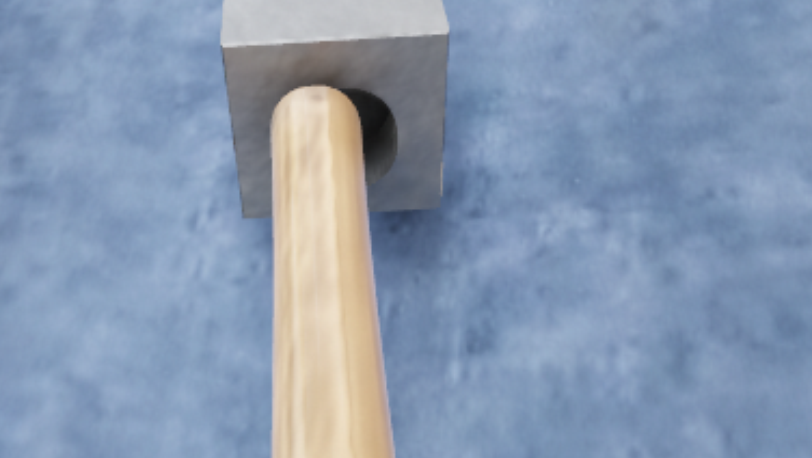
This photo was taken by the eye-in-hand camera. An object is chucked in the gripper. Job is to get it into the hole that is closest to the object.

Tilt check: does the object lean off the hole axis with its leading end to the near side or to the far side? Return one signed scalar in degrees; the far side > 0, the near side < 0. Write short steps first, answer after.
If it were straight, the object would be seen about 42° from end-on
It's seen about 41° from end-on
Its tail end leans 42 - 41 = 1° to the near side, so its leading end points to the far side
Answer: 1
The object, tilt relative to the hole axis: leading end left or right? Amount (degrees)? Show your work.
Leading end at (316, 128)
50 mm back along its center line: (325, 306)
If it were straight, that would be at (326, 309)
The difference has a component of 0.6 px left
At about 5.44 px/mm, that's 0.6 / 5.44 = 0.1 mm
Its tail end leans asin(0.1 / 50) = 0° that way
Answer: 0°
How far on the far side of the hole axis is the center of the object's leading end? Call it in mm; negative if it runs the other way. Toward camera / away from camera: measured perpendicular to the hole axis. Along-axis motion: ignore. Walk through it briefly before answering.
Leading end at (316, 128), hole at (343, 141)
Gap along the axis ≈ 2.9 mm
Pushed straight in, it lands at (315, 119)
Its miss has a component of 24.1 px to the near side
Scale that way ≈ 3.23 px/mm
Offset = 24.1 / 3.23 = 7.5 mm
Answer: -7.5
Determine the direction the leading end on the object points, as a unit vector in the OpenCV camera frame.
[-0.02, -0.57, 0.82]
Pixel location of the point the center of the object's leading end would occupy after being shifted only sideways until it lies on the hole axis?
(344, 150)
